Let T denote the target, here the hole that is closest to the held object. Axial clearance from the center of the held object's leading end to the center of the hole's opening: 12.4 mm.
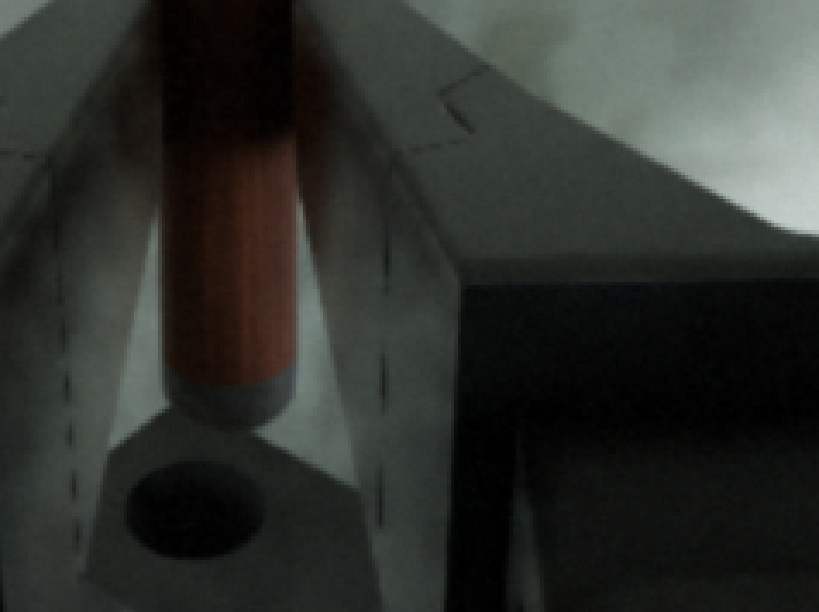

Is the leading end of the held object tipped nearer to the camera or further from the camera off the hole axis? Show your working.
If it were straight, the held object would be seen about 50° from end-on
It's seen about 53° from end-on
Its back end leans 53 - 50 = 3° further from the camera, so its leading end points nearer to the camera
=> nearer
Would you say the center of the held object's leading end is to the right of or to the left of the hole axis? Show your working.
Leading end at [230, 400], hole at [195, 508]
Gap along the axis ≈ 12.4 mm
Pushed straight in, it lands at [231, 507]
Its miss has a component of 36.4 px to the right
Scale that way ≈ 11.19 px/mm
Offset = 36.4 / 11.19 = 3.3 mm
=> right
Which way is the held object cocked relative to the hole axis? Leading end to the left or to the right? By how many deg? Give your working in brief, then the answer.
Leading end at [230, 400]
30 mm back along its center line: [227, 103]
If it were straight, that would be at [226, 114]
The difference has a component of 1.3 px to the right
At about 12.31 px/mm, that's 1.3 / 12.31 = 0.1 mm
Its back end leans asin(0.1 / 30) = 0° that way
=> 0°
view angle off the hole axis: 47°
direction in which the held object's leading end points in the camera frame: [-0.02, 0.89, 0.45]
